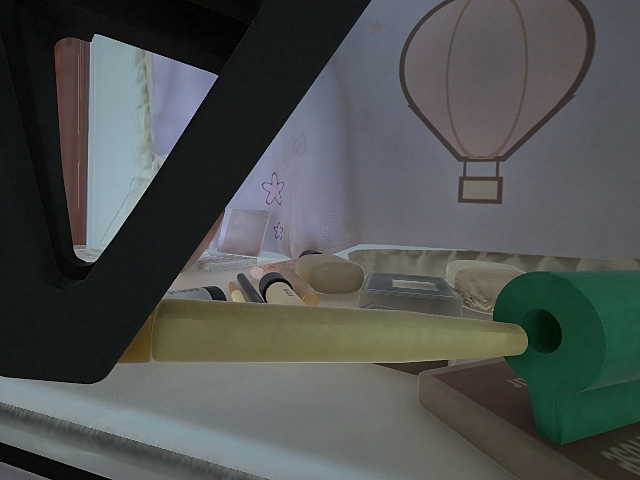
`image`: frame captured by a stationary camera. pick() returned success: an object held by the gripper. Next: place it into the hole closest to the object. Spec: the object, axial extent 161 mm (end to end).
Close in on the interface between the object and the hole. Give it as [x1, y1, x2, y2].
[390, 250, 580, 440]
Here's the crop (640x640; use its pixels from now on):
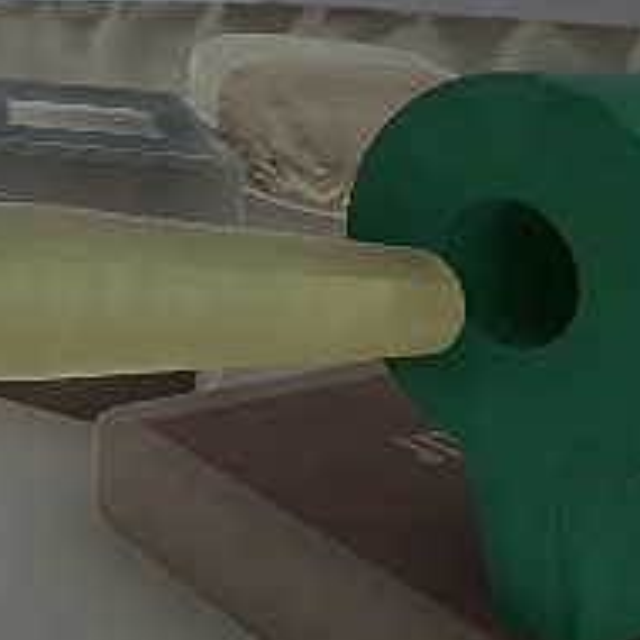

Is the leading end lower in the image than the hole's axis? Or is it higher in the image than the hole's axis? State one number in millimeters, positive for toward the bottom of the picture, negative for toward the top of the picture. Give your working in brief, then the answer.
Leading end at (432, 300), hole at (508, 272)
Gap along the axis ≈ 6.0 mm
Pushed straight in, it lands at (490, 293)
Its miss has a component of 19.8 px toward the bottom of the picture
Scale that way ≈ 14.65 px/mm
Offset = 19.8 / 14.65 = 1.4 mm
Final answer: 1.4

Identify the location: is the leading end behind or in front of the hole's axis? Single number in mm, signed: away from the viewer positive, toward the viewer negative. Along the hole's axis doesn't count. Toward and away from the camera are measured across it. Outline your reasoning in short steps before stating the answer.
Leading end at (432, 300), hole at (508, 272)
Gap along the axis ≈ 6.0 mm
Pushed straight in, it lands at (490, 293)
Its miss has a component of 23.0 px away from the viewer
Scale that way ≈ 12.4 px/mm
Offset = 23.0 / 12.4 = 1.9 mm
Final answer: 1.9

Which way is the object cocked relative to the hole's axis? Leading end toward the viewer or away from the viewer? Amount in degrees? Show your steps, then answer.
Leading end at (432, 300)
30 mm back along its center line: (67, 294)
If it were straight, that would be at (89, 342)
The difference has a component of 15.5 px away from the viewer
At about 9.59 px/mm, that's 15.5 / 9.59 = 1.6 mm
Its rear end leans asin(1.6 / 30) = 3° that way, so its leading end points toward the viewer
Final answer: 3 degrees toward

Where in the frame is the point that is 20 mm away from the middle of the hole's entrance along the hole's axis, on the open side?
(300, 295)

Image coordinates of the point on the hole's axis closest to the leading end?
(449, 278)

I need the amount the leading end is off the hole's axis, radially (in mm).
2.3
